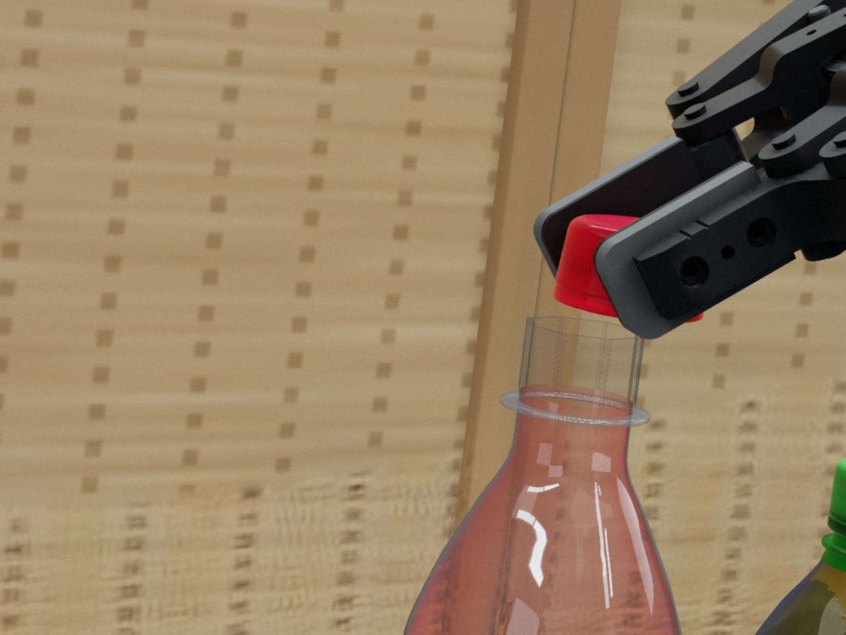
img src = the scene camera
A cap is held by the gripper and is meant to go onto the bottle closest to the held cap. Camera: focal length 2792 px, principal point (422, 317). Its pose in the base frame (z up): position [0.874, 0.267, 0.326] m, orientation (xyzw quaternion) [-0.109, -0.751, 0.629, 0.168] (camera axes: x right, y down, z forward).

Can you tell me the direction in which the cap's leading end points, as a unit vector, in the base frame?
[0.01, -0.02, -1.00]
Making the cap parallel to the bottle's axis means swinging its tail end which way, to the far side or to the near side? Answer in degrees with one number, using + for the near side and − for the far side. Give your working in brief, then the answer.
If it were straight, the cap would be seen about 82° from end-on
It's seen about 81° from end-on
Its tail end leans 82 - 81 = 1° to the near side, so its leading end points to the far side
Answer: -1
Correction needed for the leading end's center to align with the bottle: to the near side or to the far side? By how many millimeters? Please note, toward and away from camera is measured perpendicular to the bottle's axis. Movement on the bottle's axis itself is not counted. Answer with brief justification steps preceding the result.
Leading end at (627, 308), bottle at (585, 327)
Gap along the axis ≈ 4.8 mm
Pushed straight on, it lands at (625, 330)
Its miss has a component of 2.5 px to the far side
Scale that way ≈ 0.71 px/mm
Offset = 2.5 / 0.71 = 3.5 mm
Answer: near side, 3.5 mm
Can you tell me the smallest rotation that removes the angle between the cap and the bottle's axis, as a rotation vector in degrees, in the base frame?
[1, 0, 0]
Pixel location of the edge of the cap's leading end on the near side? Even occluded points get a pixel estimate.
(626, 319)
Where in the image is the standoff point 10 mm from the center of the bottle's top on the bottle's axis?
(591, 280)
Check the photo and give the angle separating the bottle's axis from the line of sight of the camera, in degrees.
81°
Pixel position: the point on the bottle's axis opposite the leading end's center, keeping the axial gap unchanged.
(587, 305)
